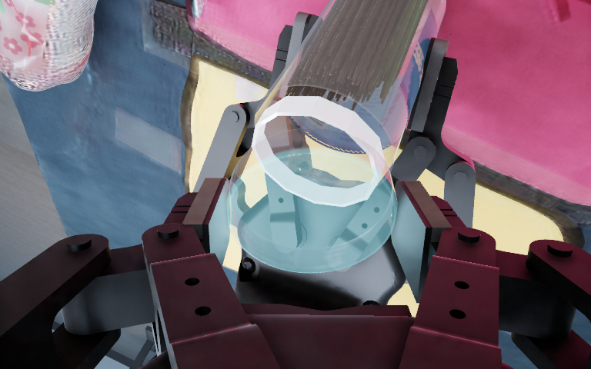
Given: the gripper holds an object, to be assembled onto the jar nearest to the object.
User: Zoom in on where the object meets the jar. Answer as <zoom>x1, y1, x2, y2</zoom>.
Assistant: <zoom>180, 0, 480, 300</zoom>
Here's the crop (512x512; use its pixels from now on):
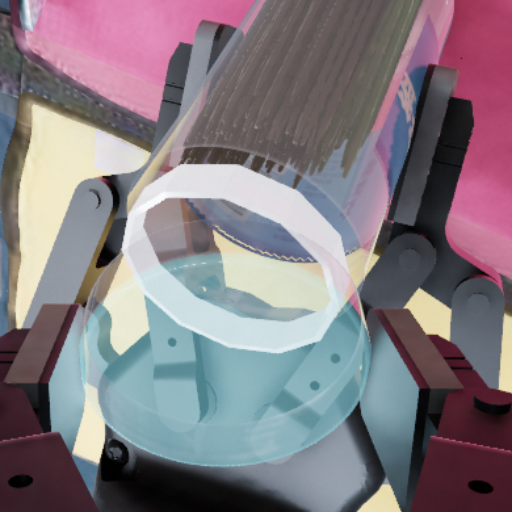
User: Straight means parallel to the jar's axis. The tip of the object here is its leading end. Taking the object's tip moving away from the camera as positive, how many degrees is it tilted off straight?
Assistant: 17.3°
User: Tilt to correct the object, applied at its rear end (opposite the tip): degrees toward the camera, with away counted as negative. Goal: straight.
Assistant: -17.3°
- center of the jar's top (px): x=226, y=279
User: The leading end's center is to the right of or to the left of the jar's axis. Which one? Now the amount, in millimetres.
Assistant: right, 4 mm
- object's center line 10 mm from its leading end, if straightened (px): x=204, y=371
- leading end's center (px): x=223, y=332
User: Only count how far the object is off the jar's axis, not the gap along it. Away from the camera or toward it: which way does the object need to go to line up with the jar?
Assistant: away
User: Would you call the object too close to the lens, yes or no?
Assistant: Yes
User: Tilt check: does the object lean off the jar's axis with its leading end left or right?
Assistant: left
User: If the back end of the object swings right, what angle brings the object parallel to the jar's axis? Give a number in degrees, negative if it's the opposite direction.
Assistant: -17.3
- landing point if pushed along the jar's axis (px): x=247, y=281
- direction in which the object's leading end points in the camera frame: [0.01, -0.65, 0.76]
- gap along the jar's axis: 14 mm
